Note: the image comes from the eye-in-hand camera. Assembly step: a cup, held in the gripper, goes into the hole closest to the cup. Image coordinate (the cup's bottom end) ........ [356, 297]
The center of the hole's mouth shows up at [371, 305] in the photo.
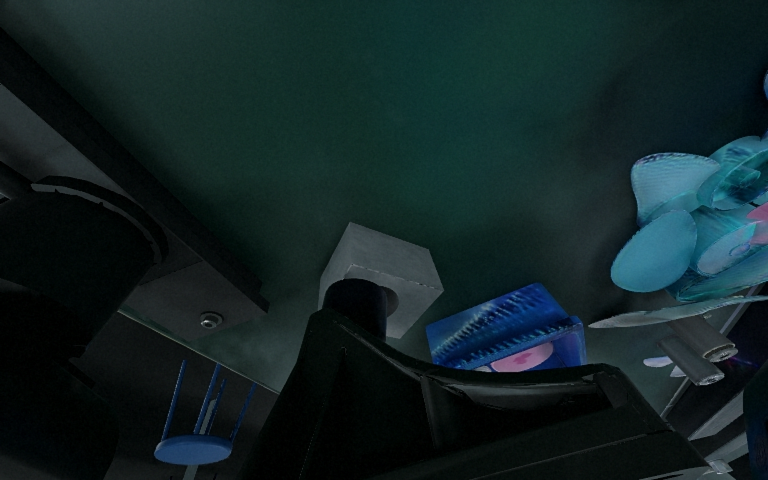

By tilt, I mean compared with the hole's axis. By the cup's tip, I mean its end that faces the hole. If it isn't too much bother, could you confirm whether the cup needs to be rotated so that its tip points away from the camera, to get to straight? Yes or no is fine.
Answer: Yes
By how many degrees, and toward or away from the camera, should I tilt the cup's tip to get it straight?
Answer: 4.6 degrees, away from the camera.
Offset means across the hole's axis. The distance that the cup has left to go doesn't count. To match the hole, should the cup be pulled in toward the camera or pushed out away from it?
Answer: Pushed out
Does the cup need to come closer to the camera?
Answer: No.
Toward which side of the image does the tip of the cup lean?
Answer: Right
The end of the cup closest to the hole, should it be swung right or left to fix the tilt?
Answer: It should be swung left.
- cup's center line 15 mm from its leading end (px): [353, 319]
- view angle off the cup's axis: 55.7°
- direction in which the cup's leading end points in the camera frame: [0.04, -0.68, 0.73]
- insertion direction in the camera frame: [-0.12, -0.62, 0.78]
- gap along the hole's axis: 12.5 mm
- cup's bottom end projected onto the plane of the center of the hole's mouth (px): [355, 281]
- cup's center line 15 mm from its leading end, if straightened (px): [357, 318]
